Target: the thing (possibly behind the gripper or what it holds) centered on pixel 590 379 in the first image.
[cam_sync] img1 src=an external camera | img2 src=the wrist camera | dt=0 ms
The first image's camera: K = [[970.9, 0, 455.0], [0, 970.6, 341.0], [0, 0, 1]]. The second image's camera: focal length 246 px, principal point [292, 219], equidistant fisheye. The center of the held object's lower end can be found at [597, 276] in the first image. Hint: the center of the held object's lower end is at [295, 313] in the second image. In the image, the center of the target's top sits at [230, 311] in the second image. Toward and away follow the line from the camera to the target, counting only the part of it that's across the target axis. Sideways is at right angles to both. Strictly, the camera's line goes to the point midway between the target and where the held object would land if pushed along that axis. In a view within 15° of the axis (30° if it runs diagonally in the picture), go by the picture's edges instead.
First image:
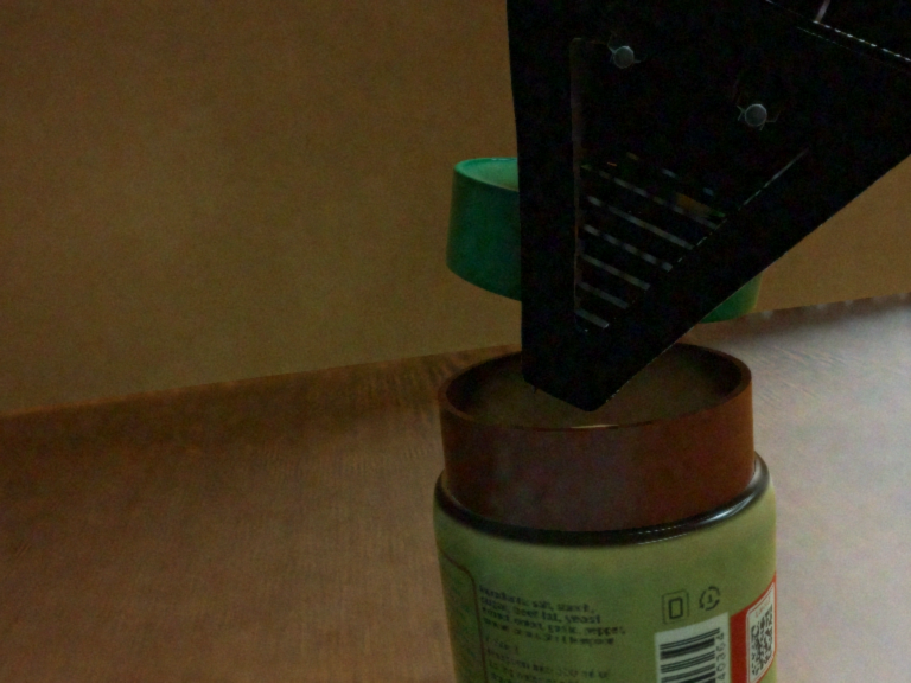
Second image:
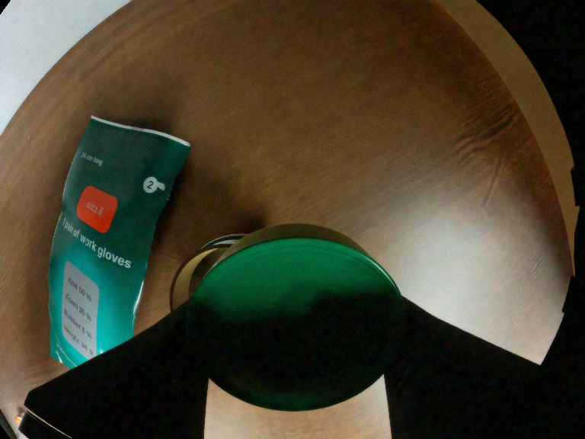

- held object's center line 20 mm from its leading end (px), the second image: [297, 348]
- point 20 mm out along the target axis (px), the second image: [217, 328]
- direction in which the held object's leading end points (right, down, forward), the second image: [-0.02, -0.18, 0.98]
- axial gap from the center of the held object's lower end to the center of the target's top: 14 mm
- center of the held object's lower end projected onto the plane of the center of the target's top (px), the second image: [294, 301]
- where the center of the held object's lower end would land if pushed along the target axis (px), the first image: [602, 341]
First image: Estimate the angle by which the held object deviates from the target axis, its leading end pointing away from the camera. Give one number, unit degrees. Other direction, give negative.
3
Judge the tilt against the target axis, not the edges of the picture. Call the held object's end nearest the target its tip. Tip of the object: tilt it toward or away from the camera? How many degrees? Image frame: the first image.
Toward, 3°
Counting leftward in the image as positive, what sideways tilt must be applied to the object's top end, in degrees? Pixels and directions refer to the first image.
13°
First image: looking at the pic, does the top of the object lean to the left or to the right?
right
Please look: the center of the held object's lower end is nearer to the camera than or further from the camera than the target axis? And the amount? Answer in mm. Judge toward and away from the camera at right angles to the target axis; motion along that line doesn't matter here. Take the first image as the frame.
further, 28 mm
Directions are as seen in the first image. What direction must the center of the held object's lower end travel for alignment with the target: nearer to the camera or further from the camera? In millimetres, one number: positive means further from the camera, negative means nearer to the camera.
-28
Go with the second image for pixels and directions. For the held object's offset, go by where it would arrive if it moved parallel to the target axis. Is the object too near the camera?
Yes
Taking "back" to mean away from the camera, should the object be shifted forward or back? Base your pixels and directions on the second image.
back
